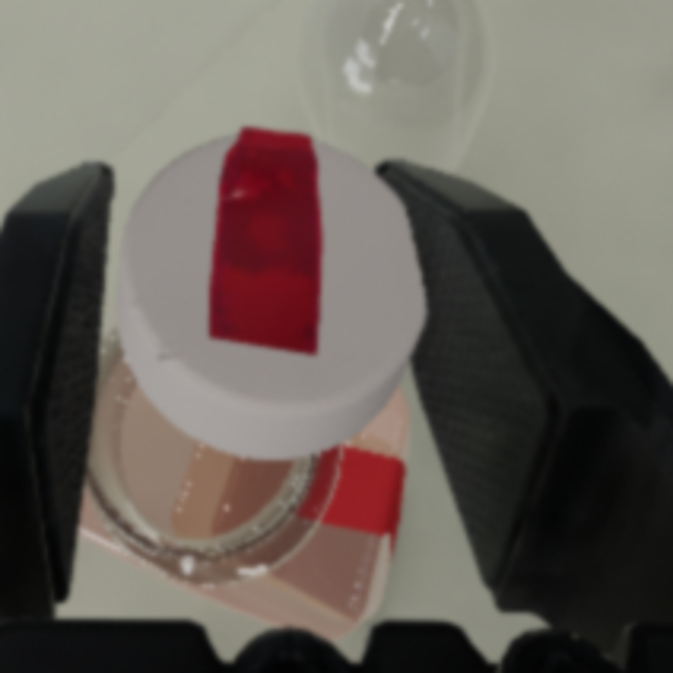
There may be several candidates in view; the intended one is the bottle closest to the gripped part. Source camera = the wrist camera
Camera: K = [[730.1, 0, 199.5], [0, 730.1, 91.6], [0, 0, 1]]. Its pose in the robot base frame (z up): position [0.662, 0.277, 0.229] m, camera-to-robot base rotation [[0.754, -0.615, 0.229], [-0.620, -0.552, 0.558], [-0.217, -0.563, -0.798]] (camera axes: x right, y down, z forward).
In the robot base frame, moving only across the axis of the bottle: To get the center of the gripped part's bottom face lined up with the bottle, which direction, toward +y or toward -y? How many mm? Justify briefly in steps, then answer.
Move to the right ≈ -12.7 mm, along [0.77, -0.64, 0.00]
Move toward the bottom of the picture ≈ 11.2 mm, along [-0.64, -0.77, 0.00]
y: -12.7 × -0.64 + 11.2 × -0.77 = -0.5 mm
So: 0.5 mm -y
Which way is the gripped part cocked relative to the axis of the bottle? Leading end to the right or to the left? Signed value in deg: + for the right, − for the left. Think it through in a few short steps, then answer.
Leading end at [263, 301]
10 mm back along its center line: [271, 268]
If it were straight, that would be at [252, 275]
The difference has a component of 19.3 px to the right
At about 7.85 px/mm, that's 19.3 / 7.85 = 2.5 mm
Its tail end leans asin(2.5 / 10) = 14° that way, so its leading end points to the left
So: -14
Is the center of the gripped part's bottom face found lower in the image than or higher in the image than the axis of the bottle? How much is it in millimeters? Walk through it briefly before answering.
Leading end at [263, 301], bottle at [190, 409]
Gap along the axis ≈ 10.2 mm
Pushed straight on, it lands at [274, 324]
Its miss has a component of 79.8 px toward the top of the picture
Scale that way ≈ 7.1 px/mm
Offset = 79.8 / 7.1 = 11.2 mm
So: 11.2 mm higher
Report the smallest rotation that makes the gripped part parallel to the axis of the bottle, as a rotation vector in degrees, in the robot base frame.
[-5, -14, 0]
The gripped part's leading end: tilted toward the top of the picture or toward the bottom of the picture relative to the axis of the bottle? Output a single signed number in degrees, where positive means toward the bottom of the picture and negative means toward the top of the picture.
5
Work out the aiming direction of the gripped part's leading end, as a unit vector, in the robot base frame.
[-0.24, 0.09, -0.97]
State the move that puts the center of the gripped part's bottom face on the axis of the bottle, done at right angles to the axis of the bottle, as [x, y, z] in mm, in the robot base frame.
[-17.0, -0.6, 0.0]
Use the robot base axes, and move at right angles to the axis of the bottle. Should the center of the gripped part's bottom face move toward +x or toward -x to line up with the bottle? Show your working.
Move to the right ≈ -12.7 mm, along [0.77, -0.64, 0.00]
Move toward the bottom of the picture ≈ 11.2 mm, along [-0.64, -0.77, 0.00]
x: -12.7 × 0.77 + 11.2 × -0.64 = -16.9 mm
So: -x
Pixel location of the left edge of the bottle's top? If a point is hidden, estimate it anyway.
[72, 415]
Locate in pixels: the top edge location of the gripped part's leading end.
[256, 178]
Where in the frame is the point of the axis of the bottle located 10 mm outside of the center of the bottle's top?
[172, 393]
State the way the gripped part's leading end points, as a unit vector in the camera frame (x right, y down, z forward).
[-0.03, 0.64, 0.76]
